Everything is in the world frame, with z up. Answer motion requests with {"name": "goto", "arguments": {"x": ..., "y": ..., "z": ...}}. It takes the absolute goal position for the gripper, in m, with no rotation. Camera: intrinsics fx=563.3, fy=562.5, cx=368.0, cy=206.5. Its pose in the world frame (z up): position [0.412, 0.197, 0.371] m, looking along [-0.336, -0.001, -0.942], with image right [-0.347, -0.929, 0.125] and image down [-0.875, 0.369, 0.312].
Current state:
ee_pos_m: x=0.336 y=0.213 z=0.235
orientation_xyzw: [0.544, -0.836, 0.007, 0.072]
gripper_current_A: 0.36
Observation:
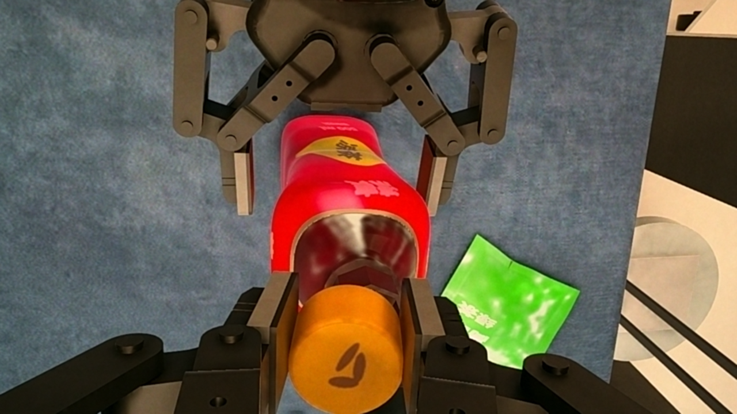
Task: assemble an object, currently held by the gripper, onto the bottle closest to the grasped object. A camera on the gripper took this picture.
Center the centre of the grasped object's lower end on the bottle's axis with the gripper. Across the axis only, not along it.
{"name": "goto", "arguments": {"x": 0.329, "y": 0.207, "z": 0.235}}
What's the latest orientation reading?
[0.544, -0.836, 0.007, 0.072]
